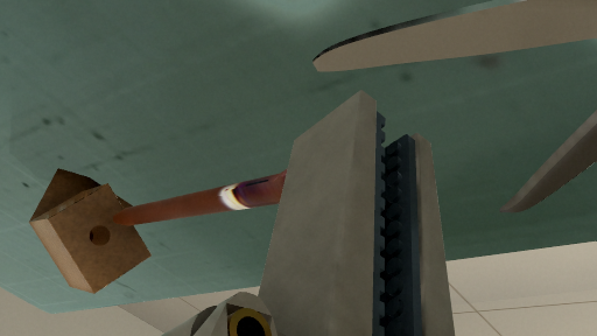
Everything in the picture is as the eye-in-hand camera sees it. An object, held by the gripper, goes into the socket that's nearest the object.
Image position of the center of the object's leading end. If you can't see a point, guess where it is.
[117, 218]
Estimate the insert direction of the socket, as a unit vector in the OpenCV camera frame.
[-0.49, 0.10, 0.86]
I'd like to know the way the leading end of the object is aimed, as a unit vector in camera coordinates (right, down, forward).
[-0.56, 0.13, 0.82]
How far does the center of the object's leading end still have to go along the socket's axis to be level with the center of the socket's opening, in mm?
Unclear when looking along the axis: roughly 0 to 20 mm. A side view would help.
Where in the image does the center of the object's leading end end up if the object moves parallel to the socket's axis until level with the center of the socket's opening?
[115, 219]
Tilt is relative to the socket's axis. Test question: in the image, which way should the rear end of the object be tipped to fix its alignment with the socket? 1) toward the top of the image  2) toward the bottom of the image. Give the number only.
2
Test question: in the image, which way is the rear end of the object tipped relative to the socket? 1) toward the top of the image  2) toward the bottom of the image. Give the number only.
1
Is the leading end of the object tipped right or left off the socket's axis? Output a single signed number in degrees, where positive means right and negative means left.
-4.2
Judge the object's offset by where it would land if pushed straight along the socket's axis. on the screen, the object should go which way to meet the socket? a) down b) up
a
